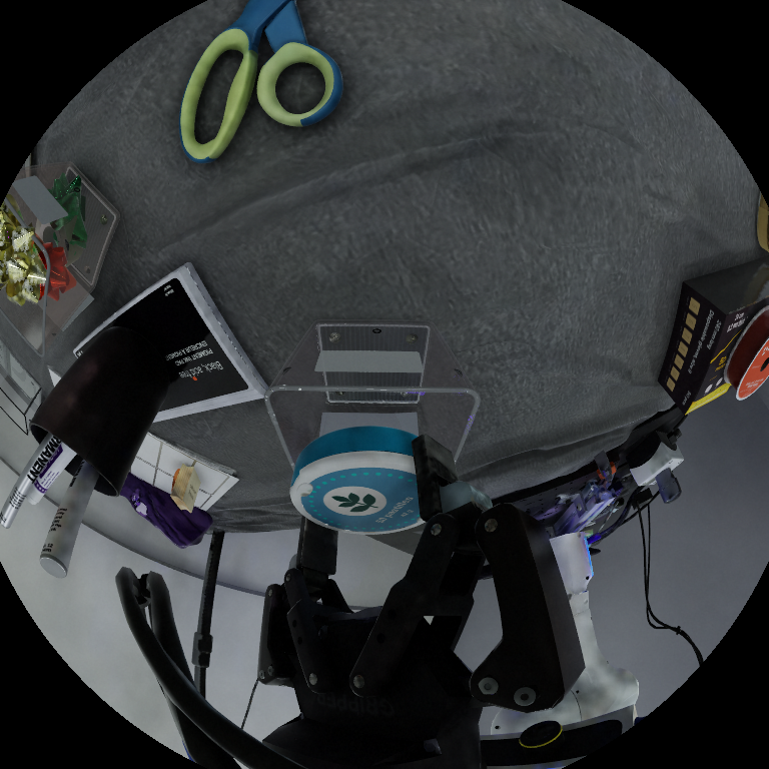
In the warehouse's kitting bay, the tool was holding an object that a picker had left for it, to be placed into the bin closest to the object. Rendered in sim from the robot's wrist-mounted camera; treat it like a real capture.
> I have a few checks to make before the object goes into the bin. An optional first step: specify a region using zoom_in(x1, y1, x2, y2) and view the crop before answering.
zoom_in(190, 180, 600, 590)
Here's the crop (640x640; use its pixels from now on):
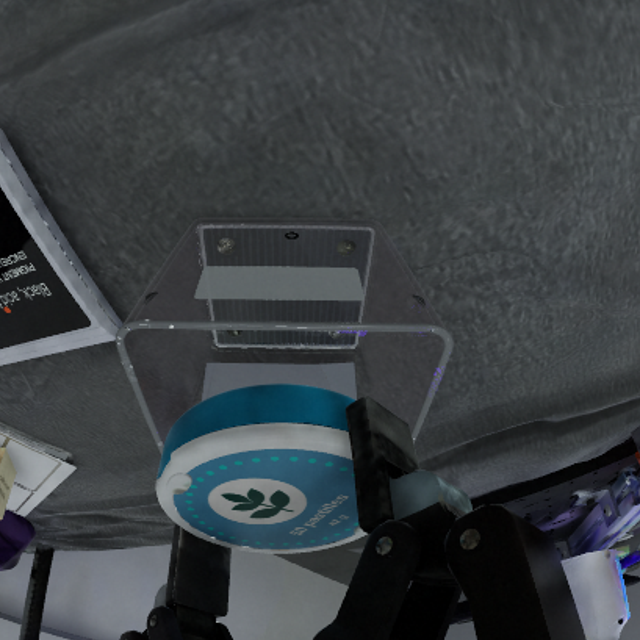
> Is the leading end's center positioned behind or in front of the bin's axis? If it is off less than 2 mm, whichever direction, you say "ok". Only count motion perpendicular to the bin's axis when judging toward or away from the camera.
ok
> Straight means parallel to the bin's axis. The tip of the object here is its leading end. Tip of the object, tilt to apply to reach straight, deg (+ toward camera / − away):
5°
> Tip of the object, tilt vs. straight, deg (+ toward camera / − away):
-5°
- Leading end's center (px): [280, 456]
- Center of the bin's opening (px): [283, 427]
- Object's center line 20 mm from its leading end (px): [280, 508]
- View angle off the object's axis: 56°
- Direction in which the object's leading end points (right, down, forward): [-0.04, -0.62, 0.78]
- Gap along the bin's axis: 12.1 mm
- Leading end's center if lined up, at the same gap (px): [283, 456]
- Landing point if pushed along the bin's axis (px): [280, 426]
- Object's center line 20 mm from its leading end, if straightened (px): [279, 510]
